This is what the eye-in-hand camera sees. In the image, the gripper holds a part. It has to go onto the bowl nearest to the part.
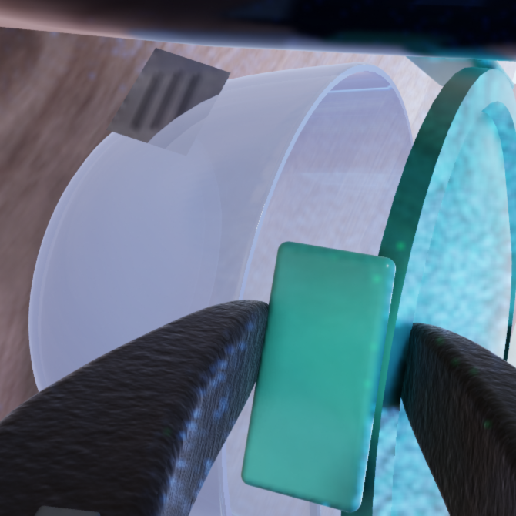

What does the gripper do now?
Move the part 3.0 mm toward the top of the picture and 6.5 mm away from the viewer. Then guide it straight on.
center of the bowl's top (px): (345, 312)
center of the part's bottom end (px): (379, 330)
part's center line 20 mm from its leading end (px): (453, 344)
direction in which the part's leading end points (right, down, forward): [-0.94, -0.11, 0.32]
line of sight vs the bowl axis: 72 degrees
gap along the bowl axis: 12.5 mm
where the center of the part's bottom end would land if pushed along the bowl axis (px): (335, 321)
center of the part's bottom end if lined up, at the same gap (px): (388, 320)
